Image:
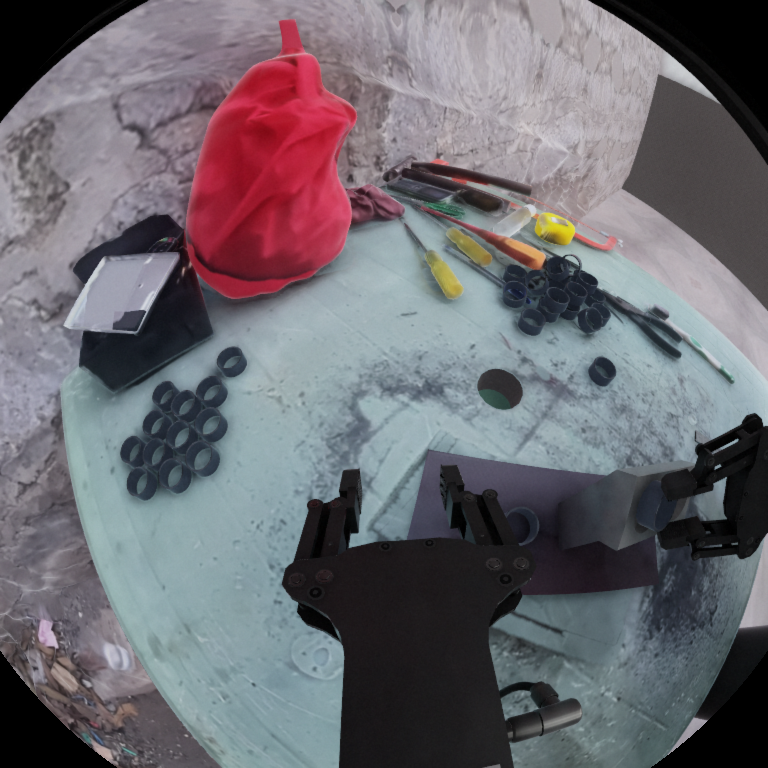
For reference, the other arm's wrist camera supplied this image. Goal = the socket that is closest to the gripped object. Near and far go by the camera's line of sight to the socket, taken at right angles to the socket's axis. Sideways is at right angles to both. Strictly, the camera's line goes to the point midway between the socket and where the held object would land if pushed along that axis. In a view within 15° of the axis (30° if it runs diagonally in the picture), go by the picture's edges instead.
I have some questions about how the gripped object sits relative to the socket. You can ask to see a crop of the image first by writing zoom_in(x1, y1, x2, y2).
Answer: zoom_in(600, 440, 710, 550)
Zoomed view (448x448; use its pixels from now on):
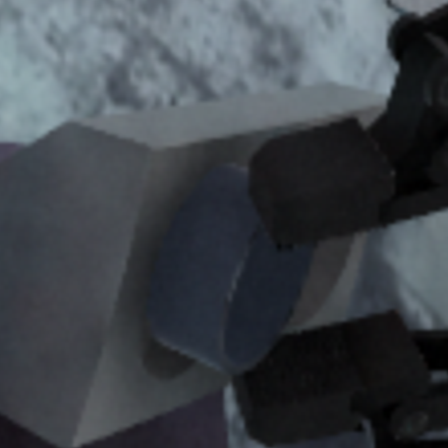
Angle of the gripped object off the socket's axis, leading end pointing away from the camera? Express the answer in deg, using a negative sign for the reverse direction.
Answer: -0.5
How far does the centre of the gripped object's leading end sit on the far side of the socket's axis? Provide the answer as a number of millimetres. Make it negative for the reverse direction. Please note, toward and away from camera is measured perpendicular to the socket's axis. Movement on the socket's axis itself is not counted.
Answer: -4.2
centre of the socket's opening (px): (199, 284)
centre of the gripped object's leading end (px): (201, 255)
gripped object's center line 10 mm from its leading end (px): (249, 274)
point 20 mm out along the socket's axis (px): (295, 323)
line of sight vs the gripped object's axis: 63.0 degrees
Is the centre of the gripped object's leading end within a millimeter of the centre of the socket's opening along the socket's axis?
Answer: yes
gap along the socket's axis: 0.3 mm
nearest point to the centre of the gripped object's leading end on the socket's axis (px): (201, 285)
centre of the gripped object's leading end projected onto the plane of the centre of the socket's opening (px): (200, 254)
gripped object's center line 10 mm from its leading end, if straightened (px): (249, 273)
